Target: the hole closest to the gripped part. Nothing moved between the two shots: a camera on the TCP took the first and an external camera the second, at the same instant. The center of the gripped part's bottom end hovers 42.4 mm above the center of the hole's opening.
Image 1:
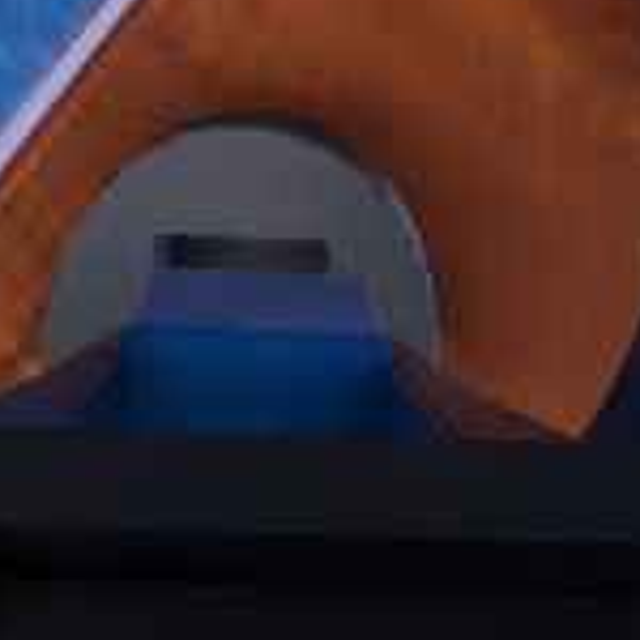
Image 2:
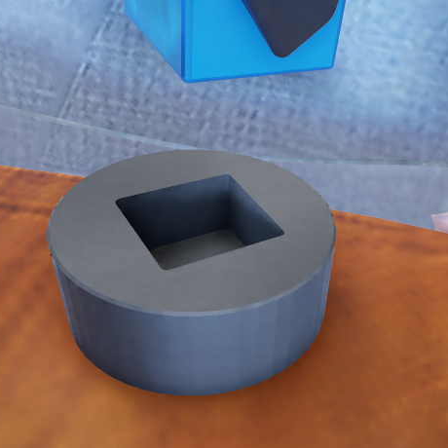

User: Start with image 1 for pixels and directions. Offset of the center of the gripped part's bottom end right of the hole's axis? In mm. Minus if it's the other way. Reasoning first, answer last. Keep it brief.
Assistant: Leading end at x=254, y=397, hole at x=238, y=338
Gap along the axis ≈ 42.4 mm
Pushed straight in, it lands at x=276, y=309
Its miss has a component of 38.7 px right
Scale that way ≈ 6.08 px/mm
Offset = 38.7 / 6.08 = 6.4 mm
So: 6.4
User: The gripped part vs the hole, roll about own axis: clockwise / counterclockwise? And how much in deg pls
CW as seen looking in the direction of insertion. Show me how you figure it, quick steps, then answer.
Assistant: Across its leading end, its midline runs from x=143, y=391 to x=365, y=404
Matched to the hole, that would run from x=142, y=395 to x=365, y=400
So it's rolled about 2° clockwise
So: 2° clockwise
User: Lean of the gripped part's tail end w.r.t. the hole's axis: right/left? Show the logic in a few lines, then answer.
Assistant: Leading end at x=254, y=397
10 mm back along its center line: x=253, y=424
If it were straight, that would be at x=246, y=426
The difference has a component of 6.5 px right
At about 8.26 px/mm, that's 6.5 / 8.26 = 0.8 mm
Its tail end leans asin(0.8 / 10) = 5° that way, so its leading end points left
So: Right
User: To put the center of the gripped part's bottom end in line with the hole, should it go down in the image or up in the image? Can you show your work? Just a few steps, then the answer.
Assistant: Leading end at x=254, y=397, hole at x=238, y=338
Gap along the axis ≈ 42.4 mm
Pushed straight in, it lands at x=276, y=309
Its miss has a component of 30.3 px up in the image
Scale that way ≈ 6.83 px/mm
Offset = 30.3 / 6.83 = 4.4 mm
So: Down
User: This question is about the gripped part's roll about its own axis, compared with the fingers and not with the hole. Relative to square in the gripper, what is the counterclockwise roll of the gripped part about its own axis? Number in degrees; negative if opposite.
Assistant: -1
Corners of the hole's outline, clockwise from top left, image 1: x=152, y=233, x=328, y=240, x=328, y=449, x=145, y=439
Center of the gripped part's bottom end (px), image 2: x=228, y=41
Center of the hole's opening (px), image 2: x=199, y=216
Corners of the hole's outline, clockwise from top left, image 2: x=113, y=199, x=228, y=173, x=286, y=234, x=162, y=271
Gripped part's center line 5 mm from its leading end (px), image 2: x=230, y=14
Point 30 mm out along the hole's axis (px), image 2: x=194, y=95
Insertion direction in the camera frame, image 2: [-0.13, 0.75, 0.65]
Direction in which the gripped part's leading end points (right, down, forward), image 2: [-0.19, 0.71, 0.68]
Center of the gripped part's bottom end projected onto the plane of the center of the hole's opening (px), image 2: x=229, y=226
